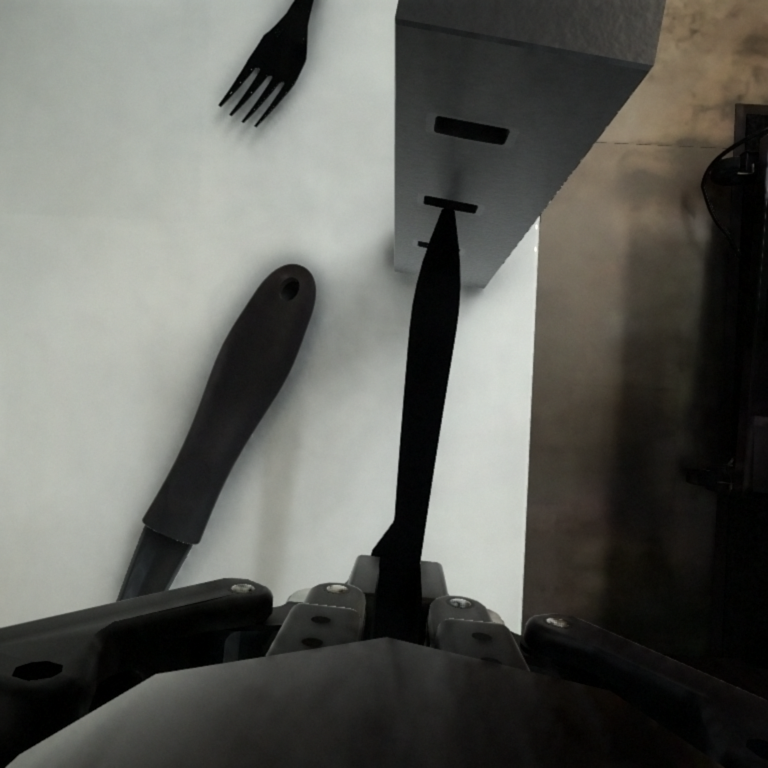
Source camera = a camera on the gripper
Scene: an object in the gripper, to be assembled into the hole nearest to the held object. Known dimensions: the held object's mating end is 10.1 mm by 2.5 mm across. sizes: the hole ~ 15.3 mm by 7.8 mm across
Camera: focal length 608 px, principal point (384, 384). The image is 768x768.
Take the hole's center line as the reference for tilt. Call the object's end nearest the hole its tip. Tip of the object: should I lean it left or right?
Right.

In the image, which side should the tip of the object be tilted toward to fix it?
Right

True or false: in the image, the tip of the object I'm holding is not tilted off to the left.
False
